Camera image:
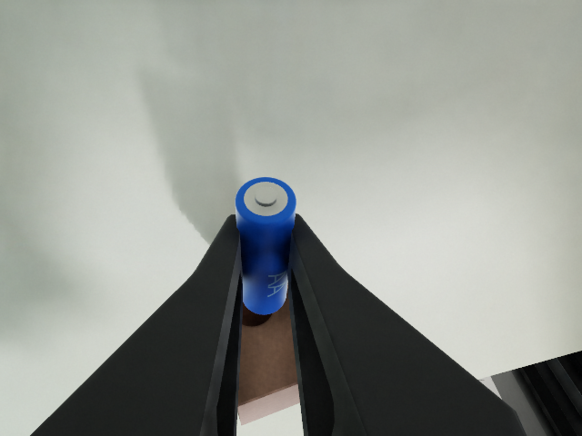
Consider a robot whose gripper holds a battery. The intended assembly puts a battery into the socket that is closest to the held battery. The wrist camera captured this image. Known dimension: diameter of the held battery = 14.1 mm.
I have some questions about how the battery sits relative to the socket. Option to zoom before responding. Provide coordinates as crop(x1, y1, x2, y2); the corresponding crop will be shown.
crop(160, 170, 360, 370)
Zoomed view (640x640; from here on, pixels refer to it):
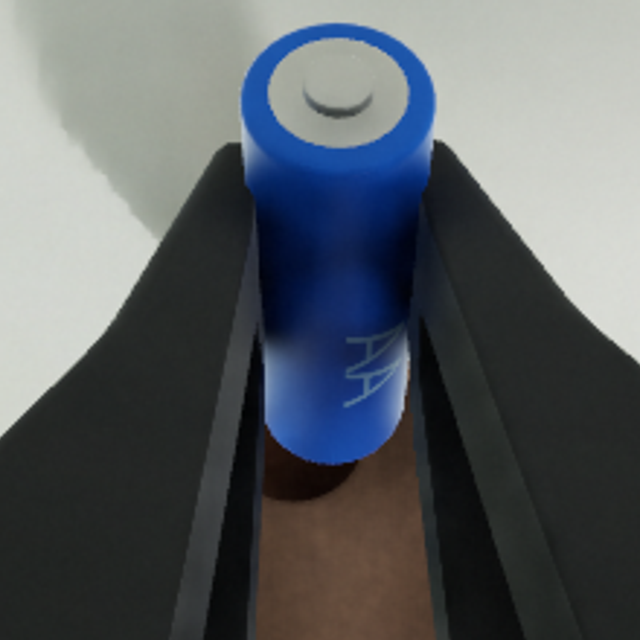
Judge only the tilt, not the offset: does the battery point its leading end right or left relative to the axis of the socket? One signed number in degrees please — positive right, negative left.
0
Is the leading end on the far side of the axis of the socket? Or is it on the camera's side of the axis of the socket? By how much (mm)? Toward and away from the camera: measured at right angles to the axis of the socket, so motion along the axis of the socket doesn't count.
2.1 mm to the camera's side
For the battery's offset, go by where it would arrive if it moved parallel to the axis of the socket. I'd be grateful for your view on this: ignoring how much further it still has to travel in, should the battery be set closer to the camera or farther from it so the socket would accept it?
farther
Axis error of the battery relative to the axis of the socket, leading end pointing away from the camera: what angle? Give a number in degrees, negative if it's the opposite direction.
-2
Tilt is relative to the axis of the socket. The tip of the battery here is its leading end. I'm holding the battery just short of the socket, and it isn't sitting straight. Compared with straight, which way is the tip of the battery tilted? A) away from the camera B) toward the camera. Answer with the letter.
B
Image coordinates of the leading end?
(332, 402)
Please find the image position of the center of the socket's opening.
(294, 434)
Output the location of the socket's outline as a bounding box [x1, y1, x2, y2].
[224, 371, 364, 501]
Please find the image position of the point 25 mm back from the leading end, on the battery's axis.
(335, 269)
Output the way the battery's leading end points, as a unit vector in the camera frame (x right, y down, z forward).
[-0.06, 0.59, 0.80]
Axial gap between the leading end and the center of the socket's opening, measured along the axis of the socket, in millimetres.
12.5 mm
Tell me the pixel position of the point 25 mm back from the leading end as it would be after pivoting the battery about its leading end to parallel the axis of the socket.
(334, 277)
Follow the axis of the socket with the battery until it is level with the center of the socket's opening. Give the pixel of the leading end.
(331, 451)
